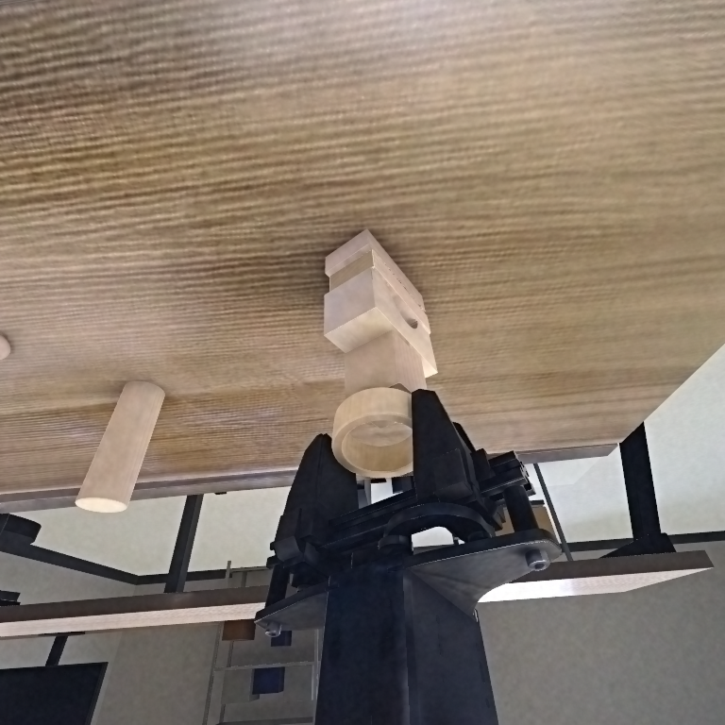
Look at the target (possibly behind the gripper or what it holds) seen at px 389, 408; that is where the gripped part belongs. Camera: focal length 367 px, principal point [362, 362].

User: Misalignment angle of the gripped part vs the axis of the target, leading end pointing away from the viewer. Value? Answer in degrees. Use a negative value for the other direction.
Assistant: 14

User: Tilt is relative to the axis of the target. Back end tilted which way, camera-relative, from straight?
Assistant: Toward the camera.

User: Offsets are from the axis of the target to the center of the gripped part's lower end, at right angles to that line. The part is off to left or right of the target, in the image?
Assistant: Left

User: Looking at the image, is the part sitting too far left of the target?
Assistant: Yes

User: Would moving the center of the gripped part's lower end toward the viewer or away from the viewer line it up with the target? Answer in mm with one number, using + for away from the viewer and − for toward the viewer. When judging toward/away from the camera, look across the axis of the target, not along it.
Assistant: 0.8

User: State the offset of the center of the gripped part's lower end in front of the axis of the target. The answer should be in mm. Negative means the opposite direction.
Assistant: 0.8
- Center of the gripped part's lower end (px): [380, 422]
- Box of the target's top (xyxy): [344, 382, 432, 430]
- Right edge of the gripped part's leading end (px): [428, 419]
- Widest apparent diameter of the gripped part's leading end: 94 px
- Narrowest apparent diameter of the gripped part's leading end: 65 px
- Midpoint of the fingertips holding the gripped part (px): [382, 428]
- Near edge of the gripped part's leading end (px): [377, 387]
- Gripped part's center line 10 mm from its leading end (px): [381, 439]
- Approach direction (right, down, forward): [-0.05, -0.78, 0.62]
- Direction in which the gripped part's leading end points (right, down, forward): [0.02, -0.61, 0.79]
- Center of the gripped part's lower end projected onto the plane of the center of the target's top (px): [379, 408]
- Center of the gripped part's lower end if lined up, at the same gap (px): [390, 422]
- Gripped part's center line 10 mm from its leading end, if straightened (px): [382, 443]
